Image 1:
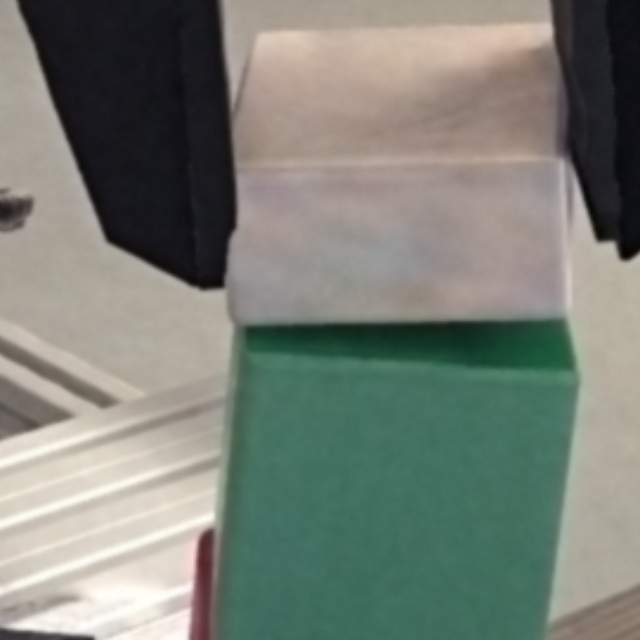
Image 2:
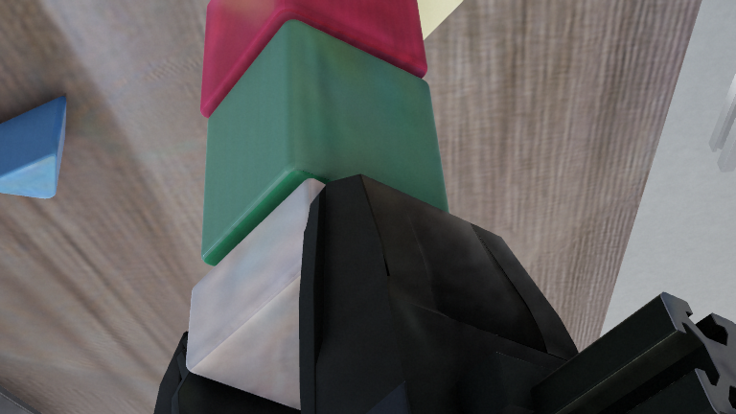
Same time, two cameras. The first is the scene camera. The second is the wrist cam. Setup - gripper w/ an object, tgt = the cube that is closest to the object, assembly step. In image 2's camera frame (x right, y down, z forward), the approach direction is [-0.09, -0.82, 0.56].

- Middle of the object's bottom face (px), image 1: x=408, y=245
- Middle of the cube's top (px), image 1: x=404, y=296
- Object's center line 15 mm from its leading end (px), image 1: x=398, y=91
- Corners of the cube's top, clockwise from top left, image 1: x=241, y=225, x=555, y=247, x=585, y=375, x=238, y=351
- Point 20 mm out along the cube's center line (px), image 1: x=425, y=84
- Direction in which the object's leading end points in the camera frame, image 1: [0.08, 0.92, 0.38]
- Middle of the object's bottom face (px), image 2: x=328, y=272
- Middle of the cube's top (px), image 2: x=325, y=245
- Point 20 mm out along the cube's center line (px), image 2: x=333, y=365
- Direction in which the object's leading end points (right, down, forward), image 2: [-0.09, -0.71, 0.70]
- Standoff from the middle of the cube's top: 4.9 mm
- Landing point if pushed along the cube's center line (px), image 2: x=326, y=244
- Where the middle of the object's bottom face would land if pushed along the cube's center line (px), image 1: x=403, y=296

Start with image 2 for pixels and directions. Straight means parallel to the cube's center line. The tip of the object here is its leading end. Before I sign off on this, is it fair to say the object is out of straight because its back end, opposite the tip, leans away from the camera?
No

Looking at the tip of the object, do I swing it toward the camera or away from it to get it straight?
Toward

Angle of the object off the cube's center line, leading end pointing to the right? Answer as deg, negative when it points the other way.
0

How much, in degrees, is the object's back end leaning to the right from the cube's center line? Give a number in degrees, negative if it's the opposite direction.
0

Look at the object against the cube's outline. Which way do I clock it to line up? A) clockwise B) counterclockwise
B

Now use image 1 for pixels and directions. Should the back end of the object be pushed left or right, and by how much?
Right, 8°

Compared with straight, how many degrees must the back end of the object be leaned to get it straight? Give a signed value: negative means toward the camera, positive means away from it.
+7°

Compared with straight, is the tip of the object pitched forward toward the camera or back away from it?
The tip is pitched back away from the camera.
